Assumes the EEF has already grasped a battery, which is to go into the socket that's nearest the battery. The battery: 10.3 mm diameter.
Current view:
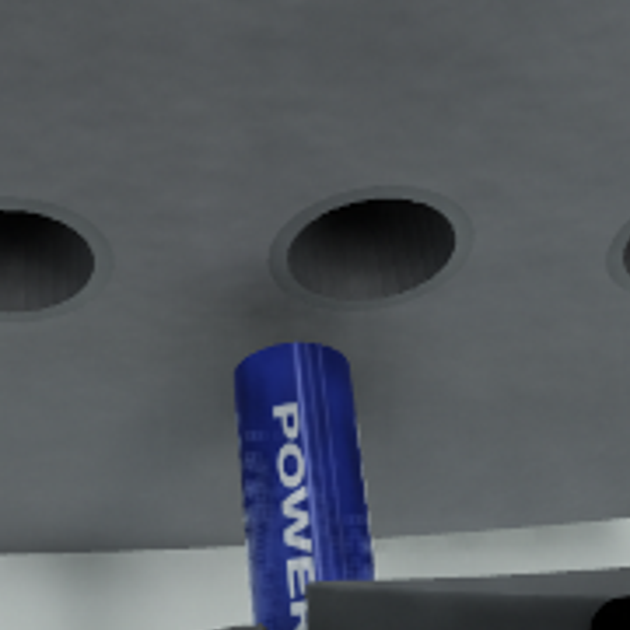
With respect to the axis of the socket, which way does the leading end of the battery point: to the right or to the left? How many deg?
1° right
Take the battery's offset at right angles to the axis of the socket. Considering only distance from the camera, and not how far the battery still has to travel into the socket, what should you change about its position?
Move it closer to the camera
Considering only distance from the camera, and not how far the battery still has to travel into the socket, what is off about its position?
It is too far from the camera
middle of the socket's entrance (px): [371, 252]
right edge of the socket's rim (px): [456, 239]
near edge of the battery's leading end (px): [284, 335]
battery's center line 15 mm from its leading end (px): [306, 520]
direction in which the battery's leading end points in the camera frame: [-0.04, -0.80, 0.60]
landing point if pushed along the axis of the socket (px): [283, 307]
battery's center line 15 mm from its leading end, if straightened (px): [308, 521]
